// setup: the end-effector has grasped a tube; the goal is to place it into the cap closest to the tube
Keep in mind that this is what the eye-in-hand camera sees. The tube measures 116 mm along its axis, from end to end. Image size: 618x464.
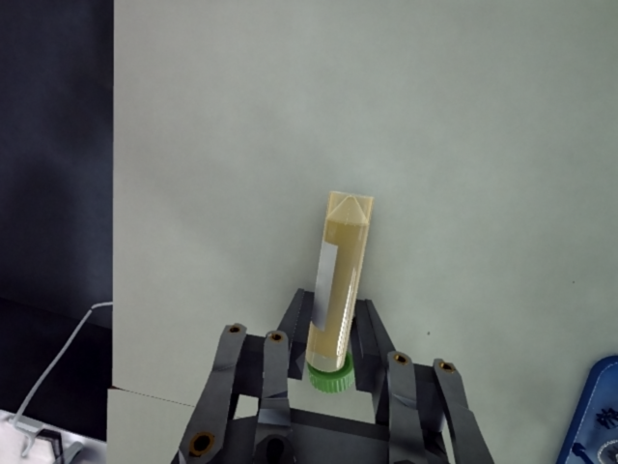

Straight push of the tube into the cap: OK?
Not yet. Swing the tube's back end 14° to the left, pivoting on its leading end. Shift the tube 0.004 m to the right and 0.004 m away from the viewer. Then slide it straight in.
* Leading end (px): (324, 357)
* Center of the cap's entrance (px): (330, 361)
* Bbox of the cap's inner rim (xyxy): [311, 349, 349, 375]
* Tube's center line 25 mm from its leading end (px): (329, 326)
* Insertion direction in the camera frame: [0.11, 0.98, 0.18]
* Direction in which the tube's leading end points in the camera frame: [-0.13, 0.97, 0.21]
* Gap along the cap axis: 0.007 m
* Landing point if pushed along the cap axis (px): (325, 366)
